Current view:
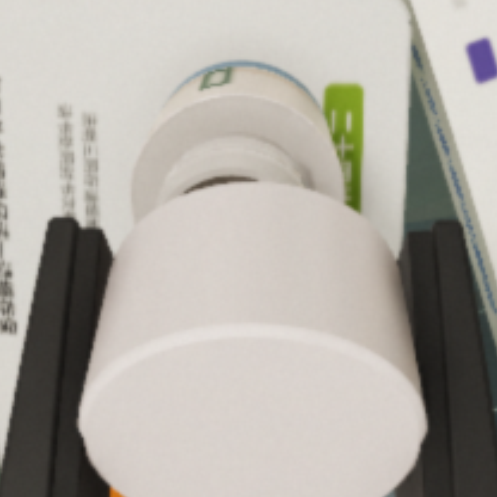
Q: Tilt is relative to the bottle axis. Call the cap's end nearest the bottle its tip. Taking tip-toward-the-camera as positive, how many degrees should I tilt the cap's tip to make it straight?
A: -17.5 degrees
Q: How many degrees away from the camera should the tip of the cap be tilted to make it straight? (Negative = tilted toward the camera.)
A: 17.5°
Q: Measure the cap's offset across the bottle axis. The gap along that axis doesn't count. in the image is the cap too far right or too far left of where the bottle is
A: too far right
